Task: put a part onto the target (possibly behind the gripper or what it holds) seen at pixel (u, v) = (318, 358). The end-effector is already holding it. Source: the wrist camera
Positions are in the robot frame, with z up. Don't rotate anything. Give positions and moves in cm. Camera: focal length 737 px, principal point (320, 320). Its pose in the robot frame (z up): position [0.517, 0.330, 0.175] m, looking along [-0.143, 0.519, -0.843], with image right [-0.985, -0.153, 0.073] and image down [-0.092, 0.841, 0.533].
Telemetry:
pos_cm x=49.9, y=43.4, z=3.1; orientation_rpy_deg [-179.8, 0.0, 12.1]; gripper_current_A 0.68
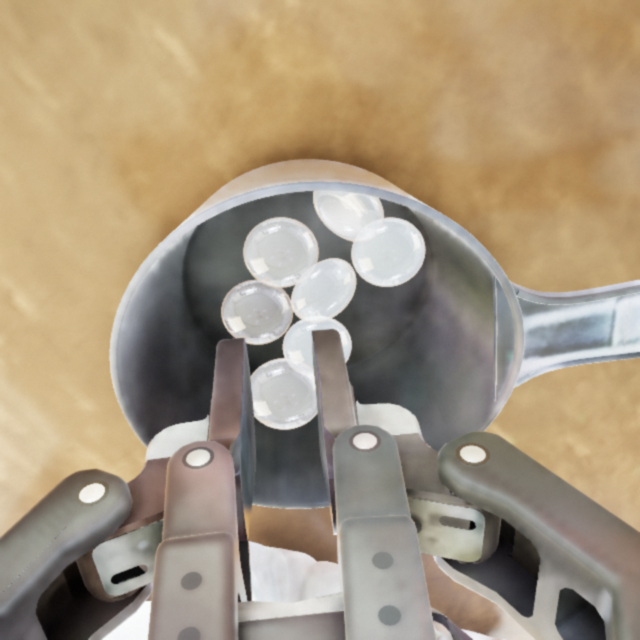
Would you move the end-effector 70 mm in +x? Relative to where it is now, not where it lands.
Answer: x=7.0, y=0.0, z=0.0

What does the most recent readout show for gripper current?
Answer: 0.68 A

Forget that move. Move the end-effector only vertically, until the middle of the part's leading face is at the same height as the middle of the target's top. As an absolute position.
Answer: x=49.9, y=43.4, z=1.5
